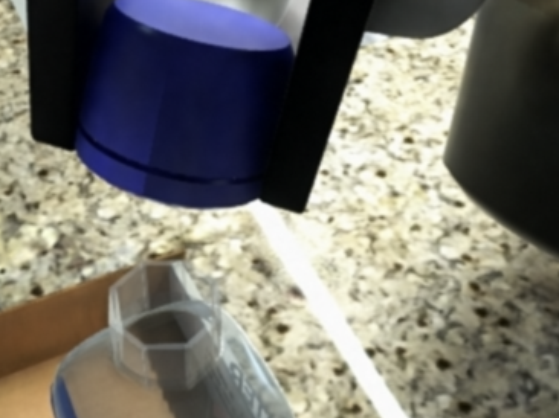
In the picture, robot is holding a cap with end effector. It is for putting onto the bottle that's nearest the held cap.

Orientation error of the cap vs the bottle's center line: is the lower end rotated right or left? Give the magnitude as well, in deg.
left, 14°

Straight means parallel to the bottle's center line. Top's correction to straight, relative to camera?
18° toward the camera.

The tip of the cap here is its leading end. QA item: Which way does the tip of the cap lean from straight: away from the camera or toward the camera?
The tip leans 18° toward the camera.

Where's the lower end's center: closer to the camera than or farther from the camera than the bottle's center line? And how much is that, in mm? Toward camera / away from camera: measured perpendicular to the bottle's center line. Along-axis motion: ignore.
closer, 4.9 mm
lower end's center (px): (173, 166)
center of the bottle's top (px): (164, 302)
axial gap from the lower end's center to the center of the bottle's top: 41.5 mm
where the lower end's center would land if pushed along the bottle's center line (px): (179, 320)
